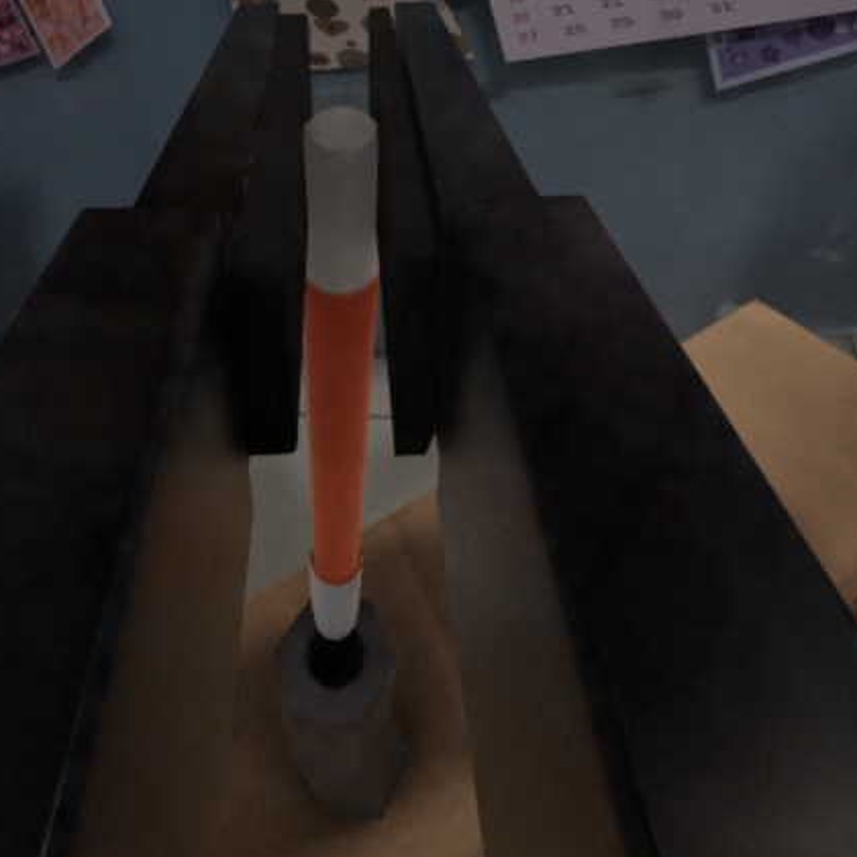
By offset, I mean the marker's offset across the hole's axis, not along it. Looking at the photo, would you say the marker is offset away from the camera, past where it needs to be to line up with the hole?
Yes

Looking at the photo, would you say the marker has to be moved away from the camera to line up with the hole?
No

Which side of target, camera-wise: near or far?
Far.

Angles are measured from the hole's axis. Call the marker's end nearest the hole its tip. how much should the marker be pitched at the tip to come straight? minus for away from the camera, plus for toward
+9°

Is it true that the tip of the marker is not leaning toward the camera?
Yes

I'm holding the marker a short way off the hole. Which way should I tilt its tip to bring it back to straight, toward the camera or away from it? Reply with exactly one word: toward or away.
toward
